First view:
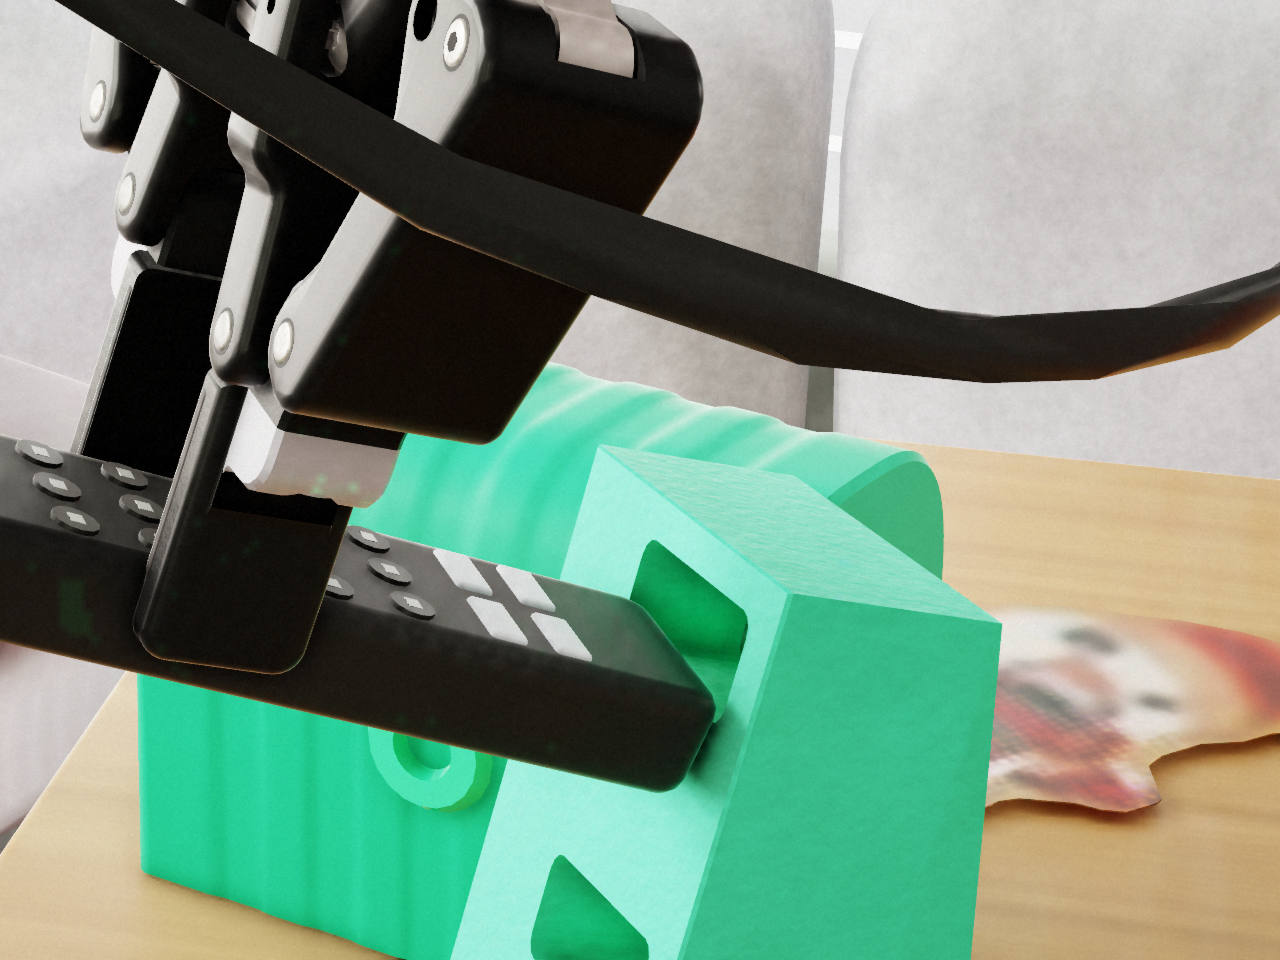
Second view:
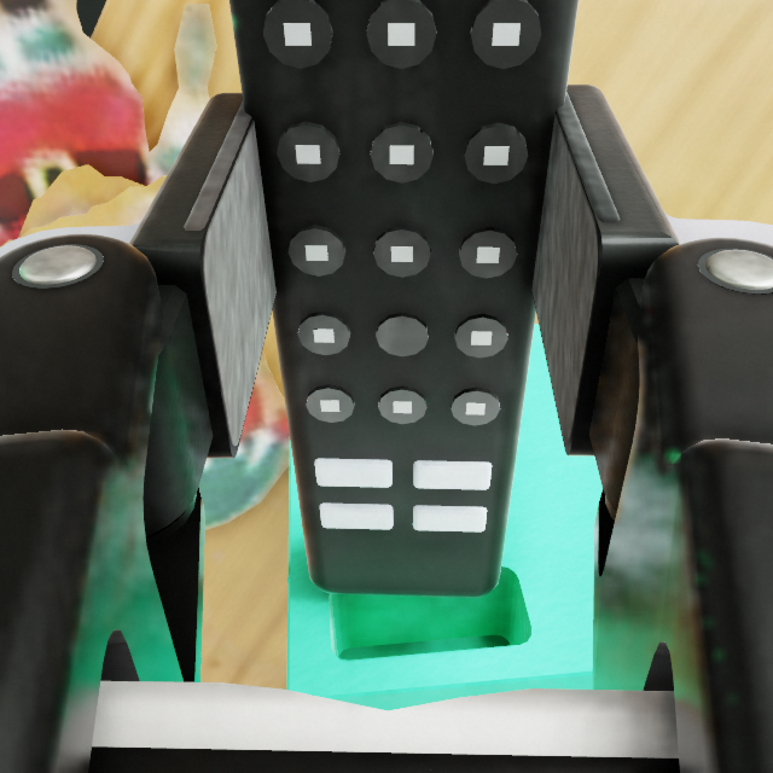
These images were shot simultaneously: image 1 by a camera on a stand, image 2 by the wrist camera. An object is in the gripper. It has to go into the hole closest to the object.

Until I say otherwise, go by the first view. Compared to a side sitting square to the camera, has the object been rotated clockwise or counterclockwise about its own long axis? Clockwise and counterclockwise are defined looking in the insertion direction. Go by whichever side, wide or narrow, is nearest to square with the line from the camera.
Clockwise
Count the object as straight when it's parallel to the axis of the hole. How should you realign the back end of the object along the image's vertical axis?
Tilt it down
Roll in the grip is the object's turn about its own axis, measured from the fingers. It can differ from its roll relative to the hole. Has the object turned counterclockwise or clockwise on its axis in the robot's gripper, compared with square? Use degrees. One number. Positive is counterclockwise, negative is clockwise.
-1
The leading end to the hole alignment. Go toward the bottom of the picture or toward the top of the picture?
Up
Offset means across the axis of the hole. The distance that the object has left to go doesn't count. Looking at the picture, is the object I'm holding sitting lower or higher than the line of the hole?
lower
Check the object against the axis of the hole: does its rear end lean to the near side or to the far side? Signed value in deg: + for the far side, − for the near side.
-1
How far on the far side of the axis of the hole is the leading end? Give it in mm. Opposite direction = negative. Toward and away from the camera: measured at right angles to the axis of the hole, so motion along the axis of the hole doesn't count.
0
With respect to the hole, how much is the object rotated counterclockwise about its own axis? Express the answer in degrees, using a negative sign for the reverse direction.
-7
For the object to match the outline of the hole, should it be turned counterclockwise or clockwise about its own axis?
Counterclockwise
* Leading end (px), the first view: [665, 699]
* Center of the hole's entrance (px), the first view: [682, 629]
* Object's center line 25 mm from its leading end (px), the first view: [512, 661]
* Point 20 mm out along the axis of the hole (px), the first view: [556, 612]
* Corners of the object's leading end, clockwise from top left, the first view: [648, 603], [729, 706], [683, 799], [605, 692]
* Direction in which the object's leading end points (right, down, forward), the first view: [0.84, 0.23, 0.50]
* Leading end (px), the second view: [404, 564]
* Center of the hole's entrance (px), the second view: [428, 611]
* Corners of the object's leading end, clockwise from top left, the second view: [325, 528], [487, 532], [490, 603], [316, 598]
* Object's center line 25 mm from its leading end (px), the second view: [404, 471]
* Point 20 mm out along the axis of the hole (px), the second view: [427, 529]
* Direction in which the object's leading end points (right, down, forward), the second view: [0.02, 0.73, 0.69]
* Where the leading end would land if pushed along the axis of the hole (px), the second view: [404, 568]
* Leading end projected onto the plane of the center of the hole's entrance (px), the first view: [673, 700]
